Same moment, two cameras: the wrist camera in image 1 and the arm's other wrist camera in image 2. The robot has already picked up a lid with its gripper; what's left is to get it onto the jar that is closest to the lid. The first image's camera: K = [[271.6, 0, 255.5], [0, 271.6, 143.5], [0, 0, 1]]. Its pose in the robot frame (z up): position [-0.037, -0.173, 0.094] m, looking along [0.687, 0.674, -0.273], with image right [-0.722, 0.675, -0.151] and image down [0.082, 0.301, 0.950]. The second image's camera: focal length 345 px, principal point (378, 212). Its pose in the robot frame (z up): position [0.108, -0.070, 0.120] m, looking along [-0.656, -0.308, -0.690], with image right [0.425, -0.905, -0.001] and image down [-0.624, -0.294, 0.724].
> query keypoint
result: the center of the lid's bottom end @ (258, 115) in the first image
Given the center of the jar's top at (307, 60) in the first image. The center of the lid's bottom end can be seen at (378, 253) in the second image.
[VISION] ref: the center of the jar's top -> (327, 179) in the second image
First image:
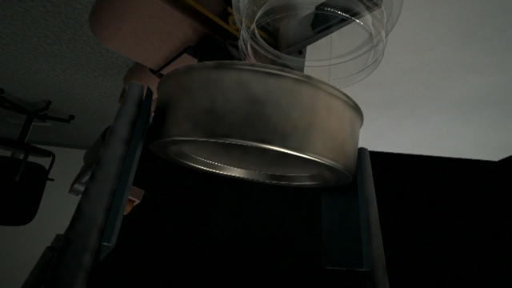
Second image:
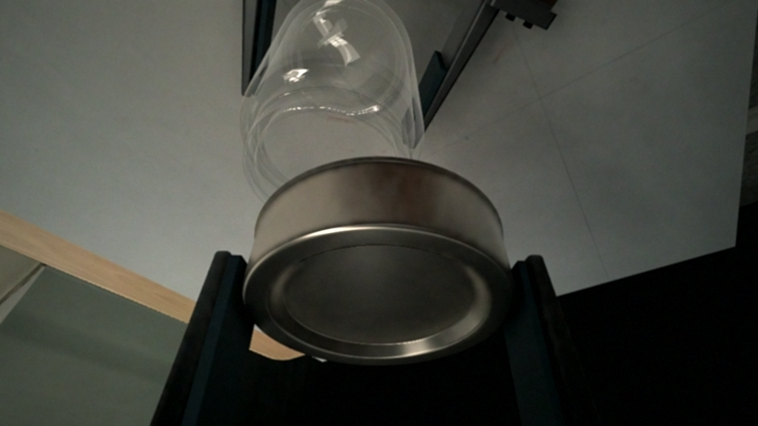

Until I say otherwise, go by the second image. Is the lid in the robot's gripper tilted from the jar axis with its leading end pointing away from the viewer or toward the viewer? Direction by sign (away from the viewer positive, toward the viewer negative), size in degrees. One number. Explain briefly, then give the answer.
Leading end at (378, 253)
20 mm back along its center line: (378, 313)
If it were straight, that would be at (378, 313)
The difference has a component of 0.8 px toward the viewer
At about 1.83 px/mm, that's 0.8 / 1.83 = 0.4 mm
Its tail end leans asin(0.4 / 20) = 1° that way, so its leading end points away from the viewer
Final answer: +1

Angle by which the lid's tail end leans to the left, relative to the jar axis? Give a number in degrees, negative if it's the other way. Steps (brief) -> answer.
Leading end at (378, 253)
20 mm back along its center line: (378, 313)
If it were straight, that would be at (378, 313)
The difference has a component of 0.3 px to the left
At about 3.74 px/mm, that's 0.3 / 3.74 = 0.1 mm
Its tail end leans asin(0.1 / 20) = 0° that way
Final answer: 0
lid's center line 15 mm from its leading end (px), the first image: (252, 153)
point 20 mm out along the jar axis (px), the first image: (302, 101)
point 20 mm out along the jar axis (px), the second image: (321, 219)
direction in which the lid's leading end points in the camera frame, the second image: [0.00, -0.71, 0.70]
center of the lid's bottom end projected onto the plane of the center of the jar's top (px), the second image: (378, 183)
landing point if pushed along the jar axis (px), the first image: (270, 42)
